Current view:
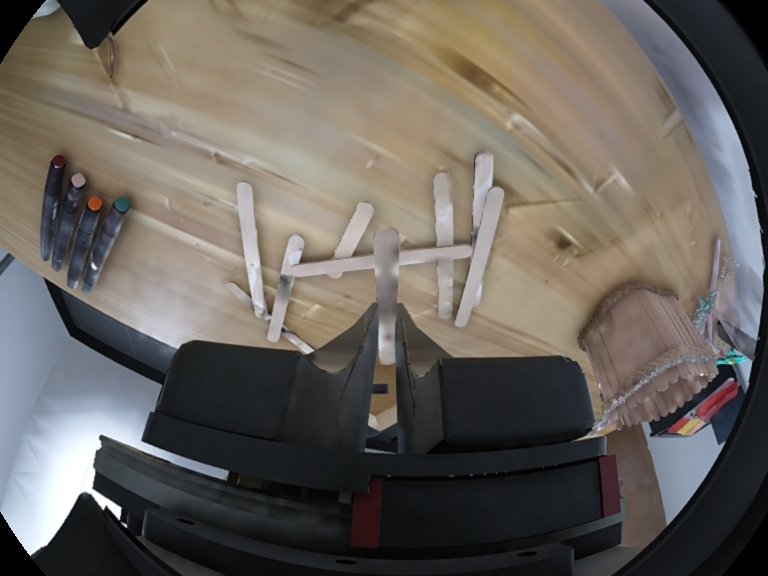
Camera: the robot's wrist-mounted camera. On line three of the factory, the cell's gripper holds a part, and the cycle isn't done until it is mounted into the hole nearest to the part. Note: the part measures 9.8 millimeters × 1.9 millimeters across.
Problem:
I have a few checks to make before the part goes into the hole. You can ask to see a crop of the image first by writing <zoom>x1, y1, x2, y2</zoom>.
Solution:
<zoom>350, 310, 450, 410</zoom>
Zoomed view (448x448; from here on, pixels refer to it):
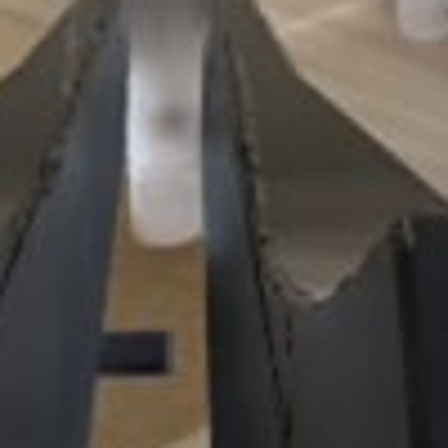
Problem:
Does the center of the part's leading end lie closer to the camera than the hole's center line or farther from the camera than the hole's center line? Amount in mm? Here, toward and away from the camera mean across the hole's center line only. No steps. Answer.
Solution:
Farther, 7.7 mm
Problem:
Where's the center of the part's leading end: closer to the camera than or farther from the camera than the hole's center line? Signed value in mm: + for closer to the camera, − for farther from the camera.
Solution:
-7.7
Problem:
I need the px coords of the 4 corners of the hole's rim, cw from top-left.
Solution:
[70, 333], [166, 332], [165, 373], [67, 374]
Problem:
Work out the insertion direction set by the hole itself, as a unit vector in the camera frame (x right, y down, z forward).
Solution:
[0.09, 0.72, 0.69]
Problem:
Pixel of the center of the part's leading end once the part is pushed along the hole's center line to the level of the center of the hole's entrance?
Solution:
[175, 299]
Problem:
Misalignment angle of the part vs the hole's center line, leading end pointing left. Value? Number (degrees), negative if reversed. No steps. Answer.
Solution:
+3
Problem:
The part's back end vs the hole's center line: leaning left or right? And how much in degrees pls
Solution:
Right, 3 degrees
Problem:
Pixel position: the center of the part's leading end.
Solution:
[166, 241]
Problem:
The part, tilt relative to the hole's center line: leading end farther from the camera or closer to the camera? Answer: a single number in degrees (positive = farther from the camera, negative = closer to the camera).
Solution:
+8
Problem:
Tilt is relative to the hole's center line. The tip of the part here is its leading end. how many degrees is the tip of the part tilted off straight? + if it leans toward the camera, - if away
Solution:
-8°
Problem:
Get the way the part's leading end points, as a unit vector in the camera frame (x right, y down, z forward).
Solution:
[0.01, 0.63, 0.78]
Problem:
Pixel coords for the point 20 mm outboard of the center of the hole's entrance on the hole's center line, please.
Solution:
[101, 290]
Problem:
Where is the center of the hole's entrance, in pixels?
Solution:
[117, 353]
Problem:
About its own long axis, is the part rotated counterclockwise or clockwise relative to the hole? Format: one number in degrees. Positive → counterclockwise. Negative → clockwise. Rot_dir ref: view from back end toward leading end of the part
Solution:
+6
